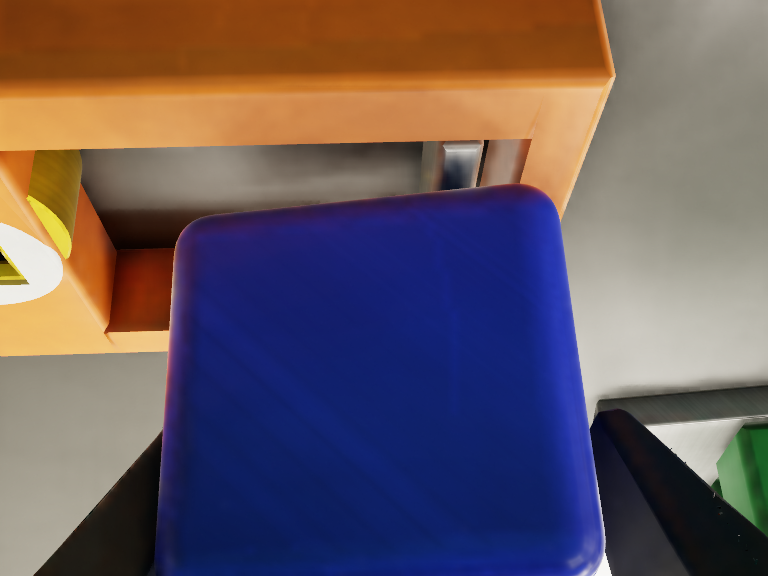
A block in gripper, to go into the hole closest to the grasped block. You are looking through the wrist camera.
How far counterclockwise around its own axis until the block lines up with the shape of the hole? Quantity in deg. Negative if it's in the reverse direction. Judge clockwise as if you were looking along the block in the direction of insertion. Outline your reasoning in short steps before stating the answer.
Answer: Across its leading end, its midline runs from (229, 281) to (542, 249)
Matched to the hole, that would run from (224, 270) to (539, 260)
So it's rolled about 9° counterclockwise
Answer: -9

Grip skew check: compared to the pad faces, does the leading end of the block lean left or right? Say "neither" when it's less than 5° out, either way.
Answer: neither

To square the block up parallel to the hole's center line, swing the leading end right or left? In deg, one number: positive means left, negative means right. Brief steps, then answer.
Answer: Leading end at (382, 265)
30 mm back along its center line: (394, 511)
If it were straight, that would be at (393, 509)
The difference has a component of 1.4 px right
At about 9.14 px/mm, that's 1.4 / 9.14 = 0.2 mm
Its rear end leans asin(0.2 / 30) = 0° that way
Answer: 0

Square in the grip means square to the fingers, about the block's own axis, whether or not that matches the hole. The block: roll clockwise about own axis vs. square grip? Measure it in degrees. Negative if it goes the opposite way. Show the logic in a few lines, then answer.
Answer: Across its leading end, its midline runs from (229, 281) to (542, 249)
Square in the fingers, that would run from (223, 269) to (538, 262)
So it's rolled about 10° counterclockwise
Answer: -10

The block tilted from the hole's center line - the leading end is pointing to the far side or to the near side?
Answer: near side

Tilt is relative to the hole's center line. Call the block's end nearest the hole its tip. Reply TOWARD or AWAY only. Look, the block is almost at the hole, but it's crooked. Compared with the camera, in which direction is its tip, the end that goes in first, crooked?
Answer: TOWARD

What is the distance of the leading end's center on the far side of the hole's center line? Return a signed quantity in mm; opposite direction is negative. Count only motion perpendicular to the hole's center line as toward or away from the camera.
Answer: -1.0

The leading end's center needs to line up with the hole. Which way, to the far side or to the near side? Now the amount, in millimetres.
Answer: far side, 1.0 mm
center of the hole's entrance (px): (280, 252)
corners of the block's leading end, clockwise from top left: (177, 208), (546, 167), (538, 309), (267, 334)
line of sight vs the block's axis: 64°
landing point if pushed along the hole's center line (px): (382, 247)
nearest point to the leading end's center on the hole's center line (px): (279, 271)
